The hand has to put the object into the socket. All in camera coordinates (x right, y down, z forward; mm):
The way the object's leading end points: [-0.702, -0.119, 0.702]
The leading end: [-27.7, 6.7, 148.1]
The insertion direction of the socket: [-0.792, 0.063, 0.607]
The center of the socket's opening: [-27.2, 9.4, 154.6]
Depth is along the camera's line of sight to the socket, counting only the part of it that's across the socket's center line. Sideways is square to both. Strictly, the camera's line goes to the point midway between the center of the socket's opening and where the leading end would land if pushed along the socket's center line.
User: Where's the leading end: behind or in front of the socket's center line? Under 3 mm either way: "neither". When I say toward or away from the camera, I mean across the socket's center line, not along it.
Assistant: in front
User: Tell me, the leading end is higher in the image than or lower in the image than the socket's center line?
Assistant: higher
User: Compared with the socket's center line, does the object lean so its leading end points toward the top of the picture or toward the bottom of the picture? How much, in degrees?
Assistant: up, 10.5°
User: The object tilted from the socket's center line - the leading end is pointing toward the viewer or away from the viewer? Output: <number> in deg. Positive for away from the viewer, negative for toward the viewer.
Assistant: 7.5
